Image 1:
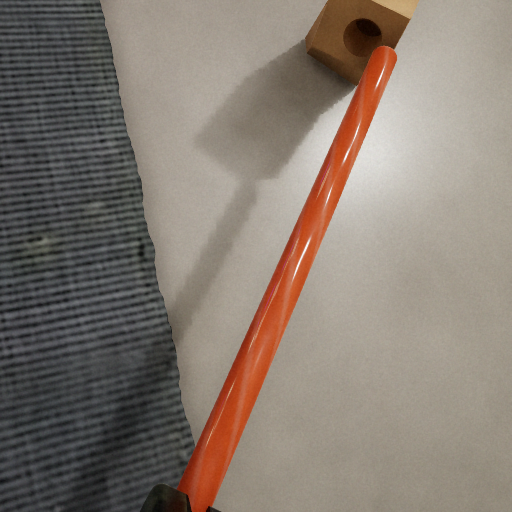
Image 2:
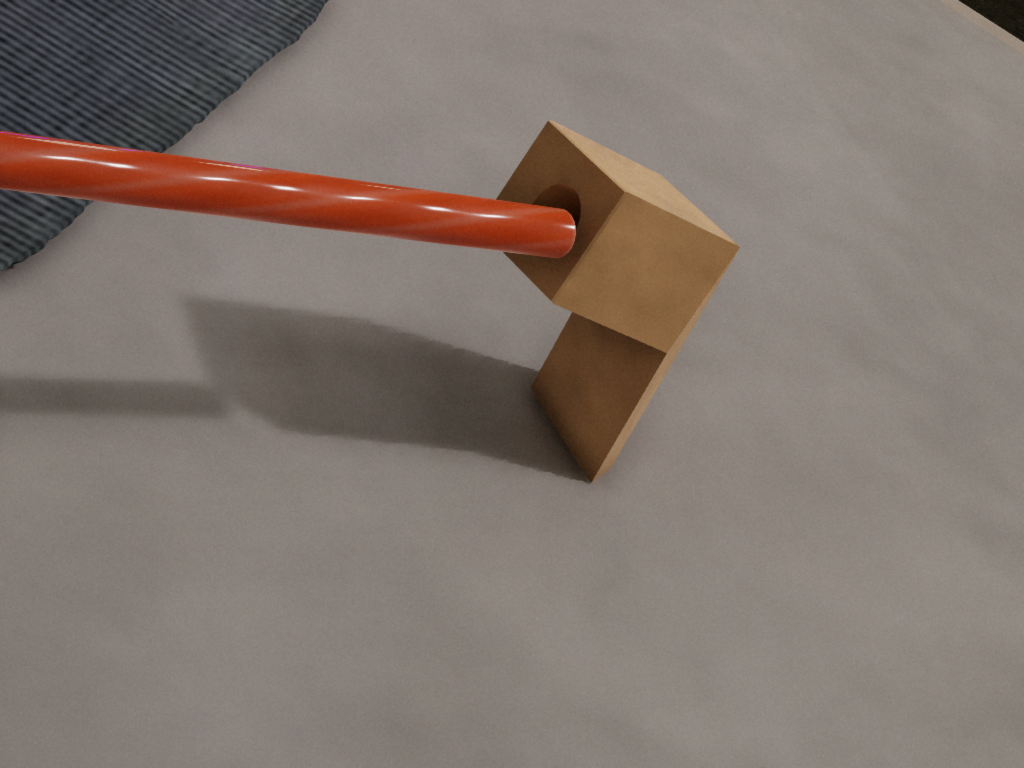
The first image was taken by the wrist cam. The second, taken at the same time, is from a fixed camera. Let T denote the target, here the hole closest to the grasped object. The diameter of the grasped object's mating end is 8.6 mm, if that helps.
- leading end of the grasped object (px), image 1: (384, 56)
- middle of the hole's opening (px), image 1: (362, 38)
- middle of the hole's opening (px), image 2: (552, 219)
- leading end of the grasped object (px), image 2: (560, 233)
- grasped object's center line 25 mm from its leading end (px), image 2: (446, 218)
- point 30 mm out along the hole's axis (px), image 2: (433, 164)
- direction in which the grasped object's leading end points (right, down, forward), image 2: [0.78, 0.07, 0.63]
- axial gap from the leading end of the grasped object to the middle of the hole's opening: 5.4 mm
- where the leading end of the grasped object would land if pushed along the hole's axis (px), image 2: (581, 243)
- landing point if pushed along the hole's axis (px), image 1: (388, 48)
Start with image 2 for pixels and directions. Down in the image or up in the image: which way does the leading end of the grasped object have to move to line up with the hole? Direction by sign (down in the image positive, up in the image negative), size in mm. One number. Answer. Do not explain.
-1.6
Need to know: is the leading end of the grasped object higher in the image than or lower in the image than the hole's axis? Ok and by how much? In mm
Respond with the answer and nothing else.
1.6 mm lower
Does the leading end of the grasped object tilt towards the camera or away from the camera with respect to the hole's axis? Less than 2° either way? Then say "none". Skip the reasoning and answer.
none
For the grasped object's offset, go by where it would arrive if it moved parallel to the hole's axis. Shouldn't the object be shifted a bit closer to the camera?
No
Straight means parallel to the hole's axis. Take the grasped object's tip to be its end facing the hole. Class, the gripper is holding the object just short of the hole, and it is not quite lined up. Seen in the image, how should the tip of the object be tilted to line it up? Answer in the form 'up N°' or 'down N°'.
down 13°
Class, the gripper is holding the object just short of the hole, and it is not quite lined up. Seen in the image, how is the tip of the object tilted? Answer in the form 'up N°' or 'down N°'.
up 13°
